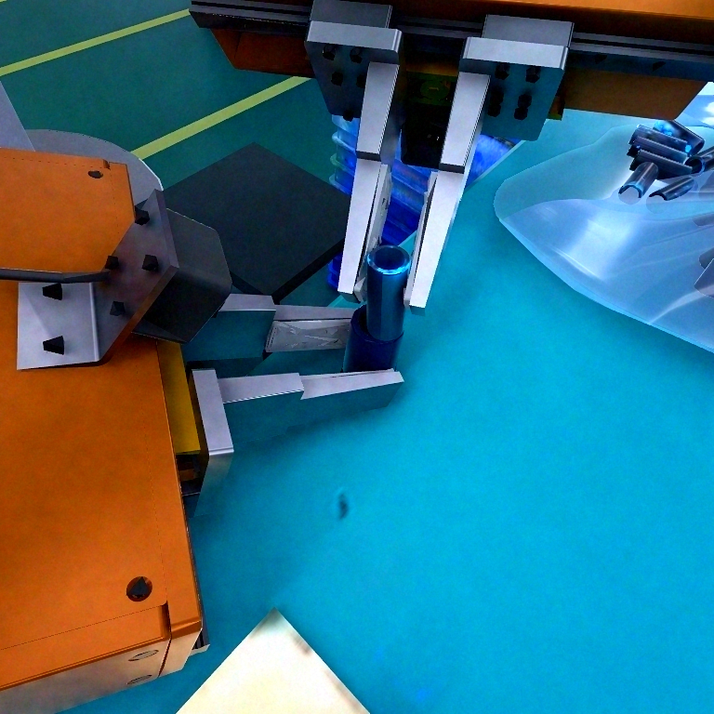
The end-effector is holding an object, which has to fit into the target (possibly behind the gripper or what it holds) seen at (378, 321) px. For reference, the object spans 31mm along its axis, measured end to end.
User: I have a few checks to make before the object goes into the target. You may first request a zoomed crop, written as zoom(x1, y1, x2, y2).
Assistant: zoom(290, 230, 470, 410)
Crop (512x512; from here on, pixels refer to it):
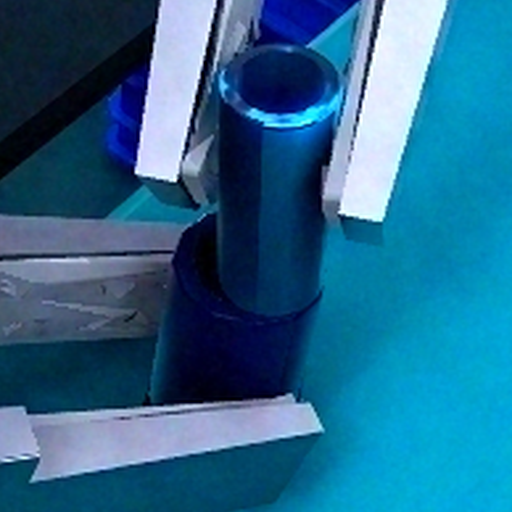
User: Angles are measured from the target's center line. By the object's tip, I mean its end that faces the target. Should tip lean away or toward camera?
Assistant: toward
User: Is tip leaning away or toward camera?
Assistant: away
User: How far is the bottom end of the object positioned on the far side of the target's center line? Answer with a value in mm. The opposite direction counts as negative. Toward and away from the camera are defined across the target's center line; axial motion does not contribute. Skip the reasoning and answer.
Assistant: -3.4
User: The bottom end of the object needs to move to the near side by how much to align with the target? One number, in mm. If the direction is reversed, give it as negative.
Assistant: -3.4
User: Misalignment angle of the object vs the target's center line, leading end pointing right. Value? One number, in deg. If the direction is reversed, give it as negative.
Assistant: 6
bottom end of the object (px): (271, 276)
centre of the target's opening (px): (250, 261)
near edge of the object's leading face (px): (262, 318)
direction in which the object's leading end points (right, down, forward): [0.02, 0.58, 0.81]
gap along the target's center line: 2.2 mm
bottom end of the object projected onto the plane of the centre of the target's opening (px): (268, 287)
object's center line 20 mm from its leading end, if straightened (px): (298, 157)
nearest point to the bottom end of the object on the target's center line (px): (252, 250)
